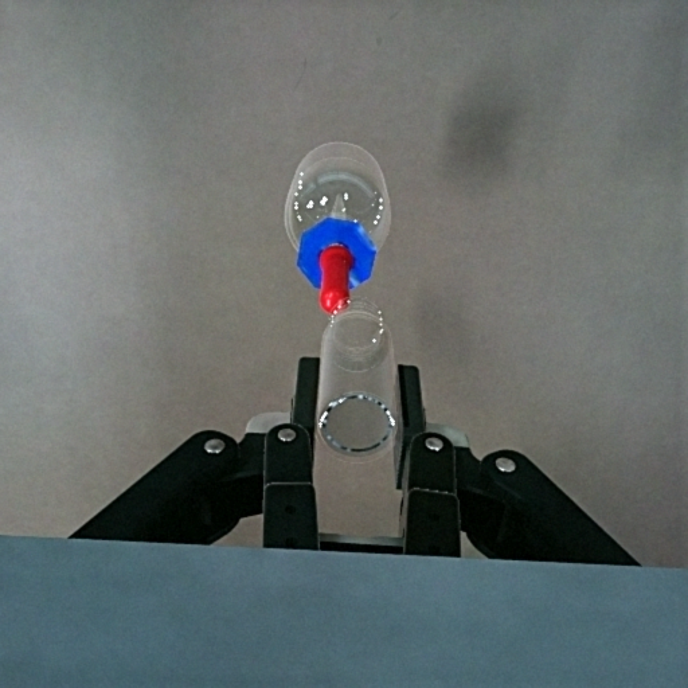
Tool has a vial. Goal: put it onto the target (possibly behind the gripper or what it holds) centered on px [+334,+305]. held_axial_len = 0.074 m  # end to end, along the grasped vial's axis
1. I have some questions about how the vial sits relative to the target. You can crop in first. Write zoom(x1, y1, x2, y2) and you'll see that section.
zoom(300, 240, 440, 380)
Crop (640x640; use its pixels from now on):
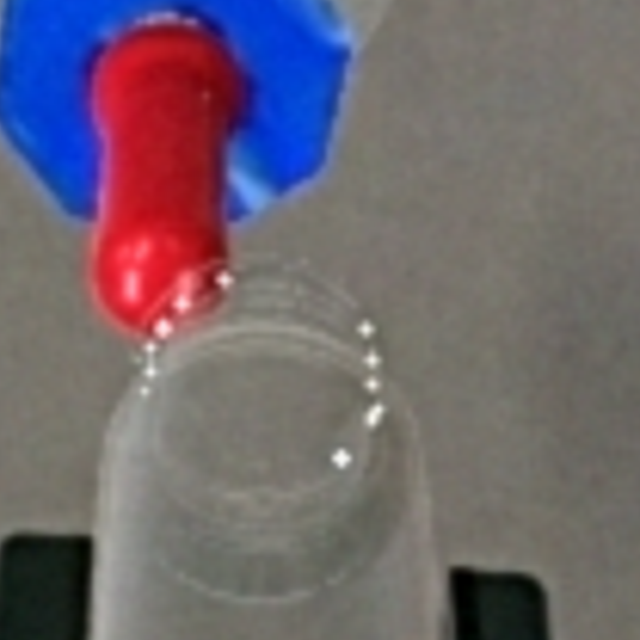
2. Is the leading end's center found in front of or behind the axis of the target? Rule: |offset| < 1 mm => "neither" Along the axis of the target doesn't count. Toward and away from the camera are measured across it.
Behind
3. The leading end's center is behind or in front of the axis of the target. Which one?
Behind
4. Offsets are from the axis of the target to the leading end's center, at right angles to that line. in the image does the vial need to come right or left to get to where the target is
left
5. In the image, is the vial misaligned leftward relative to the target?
No
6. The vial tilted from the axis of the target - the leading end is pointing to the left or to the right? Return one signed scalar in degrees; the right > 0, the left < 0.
0
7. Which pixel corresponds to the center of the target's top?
(160, 298)
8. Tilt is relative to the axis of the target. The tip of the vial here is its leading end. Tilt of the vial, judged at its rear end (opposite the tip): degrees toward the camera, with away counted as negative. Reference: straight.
4°
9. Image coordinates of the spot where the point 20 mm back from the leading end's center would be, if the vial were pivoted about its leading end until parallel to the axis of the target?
(263, 494)
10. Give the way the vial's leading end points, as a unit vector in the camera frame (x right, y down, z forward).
[0.02, -0.48, 0.88]
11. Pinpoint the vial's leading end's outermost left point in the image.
(130, 368)
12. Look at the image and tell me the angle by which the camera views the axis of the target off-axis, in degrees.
30
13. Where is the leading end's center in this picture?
(261, 370)
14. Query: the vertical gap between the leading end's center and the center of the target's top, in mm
6.3
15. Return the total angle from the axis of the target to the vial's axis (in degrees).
4
